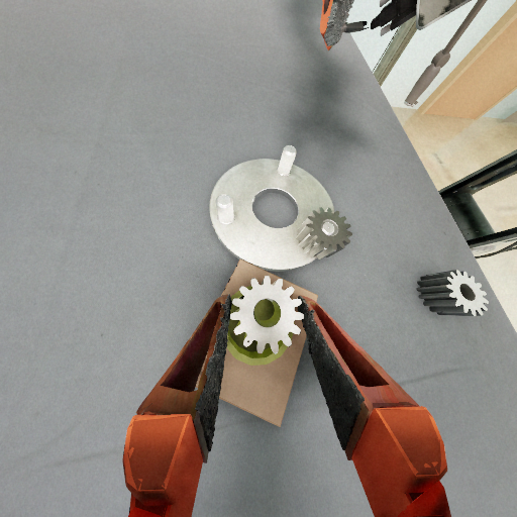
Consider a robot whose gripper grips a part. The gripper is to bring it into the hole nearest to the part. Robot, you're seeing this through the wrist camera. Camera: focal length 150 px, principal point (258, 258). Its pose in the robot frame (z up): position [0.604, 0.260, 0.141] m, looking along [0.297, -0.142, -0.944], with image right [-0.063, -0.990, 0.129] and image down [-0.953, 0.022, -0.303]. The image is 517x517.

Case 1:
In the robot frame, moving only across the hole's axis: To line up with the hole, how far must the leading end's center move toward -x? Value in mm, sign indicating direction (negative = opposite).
+8
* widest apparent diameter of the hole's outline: 68 px
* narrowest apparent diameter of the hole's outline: 62 px
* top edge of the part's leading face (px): (263, 280)
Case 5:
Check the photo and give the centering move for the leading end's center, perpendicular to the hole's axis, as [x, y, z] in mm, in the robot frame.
[-8.5, 4.2, 0.0]
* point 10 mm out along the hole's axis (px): (260, 323)
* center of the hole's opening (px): (258, 322)
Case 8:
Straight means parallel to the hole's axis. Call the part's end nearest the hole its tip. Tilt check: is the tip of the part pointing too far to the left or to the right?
right
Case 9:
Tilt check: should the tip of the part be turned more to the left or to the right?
left
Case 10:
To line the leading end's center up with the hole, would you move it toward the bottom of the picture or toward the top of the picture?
down
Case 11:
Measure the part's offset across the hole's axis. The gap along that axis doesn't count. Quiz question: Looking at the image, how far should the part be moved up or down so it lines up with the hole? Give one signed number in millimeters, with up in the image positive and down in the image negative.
-9 mm
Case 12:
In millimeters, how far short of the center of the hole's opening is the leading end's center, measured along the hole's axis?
Hard to tell when looking along the axis: probably 0 to 12 mm. A side view would help.
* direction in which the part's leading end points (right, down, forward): [-0.04, 0.26, 0.97]
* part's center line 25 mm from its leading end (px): (267, 312)
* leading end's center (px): (263, 309)
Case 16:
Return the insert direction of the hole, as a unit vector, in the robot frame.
[0.00, 0.00, -1.00]
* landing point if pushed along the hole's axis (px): (263, 309)
